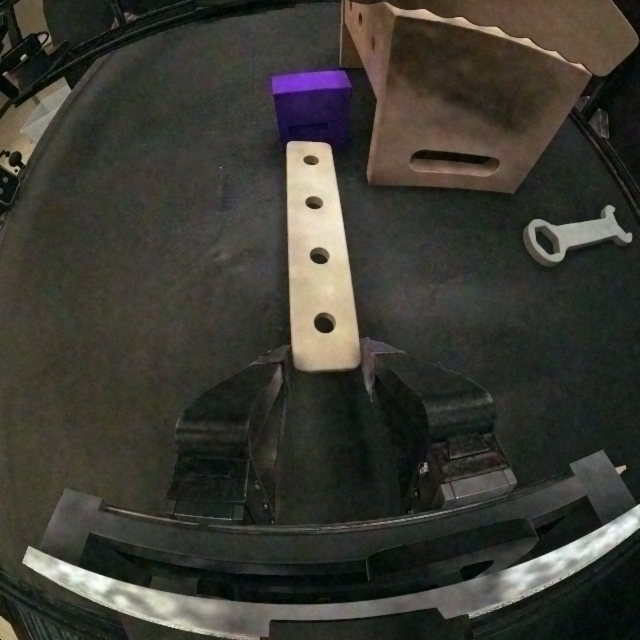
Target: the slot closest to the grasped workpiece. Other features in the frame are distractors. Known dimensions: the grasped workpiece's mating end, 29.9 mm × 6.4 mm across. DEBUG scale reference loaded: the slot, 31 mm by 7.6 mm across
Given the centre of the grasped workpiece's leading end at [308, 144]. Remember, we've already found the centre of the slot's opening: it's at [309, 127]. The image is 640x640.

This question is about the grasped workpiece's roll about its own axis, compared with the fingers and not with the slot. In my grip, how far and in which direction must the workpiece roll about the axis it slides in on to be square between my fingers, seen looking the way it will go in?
8° counterclockwise
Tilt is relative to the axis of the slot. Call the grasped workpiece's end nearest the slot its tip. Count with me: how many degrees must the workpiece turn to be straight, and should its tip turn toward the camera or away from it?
3 degrees, toward the camera.
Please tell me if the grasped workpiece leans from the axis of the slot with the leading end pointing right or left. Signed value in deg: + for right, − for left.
3
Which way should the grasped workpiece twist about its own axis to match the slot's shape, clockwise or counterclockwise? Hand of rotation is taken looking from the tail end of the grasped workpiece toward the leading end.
counterclockwise
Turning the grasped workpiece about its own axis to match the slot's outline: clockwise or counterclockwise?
counterclockwise
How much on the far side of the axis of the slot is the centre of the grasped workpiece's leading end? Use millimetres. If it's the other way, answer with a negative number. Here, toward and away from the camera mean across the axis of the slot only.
-3.3
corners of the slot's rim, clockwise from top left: [287, 126], [330, 122], [330, 129], [288, 134]
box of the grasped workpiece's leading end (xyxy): [288, 140, 328, 148]
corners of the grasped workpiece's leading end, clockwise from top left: [288, 140], [328, 141], [326, 148], [288, 147]
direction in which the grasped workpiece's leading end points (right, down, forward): [-0.07, -0.93, 0.35]
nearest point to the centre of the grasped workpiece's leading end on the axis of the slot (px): [313, 147]
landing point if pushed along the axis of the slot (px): [304, 125]
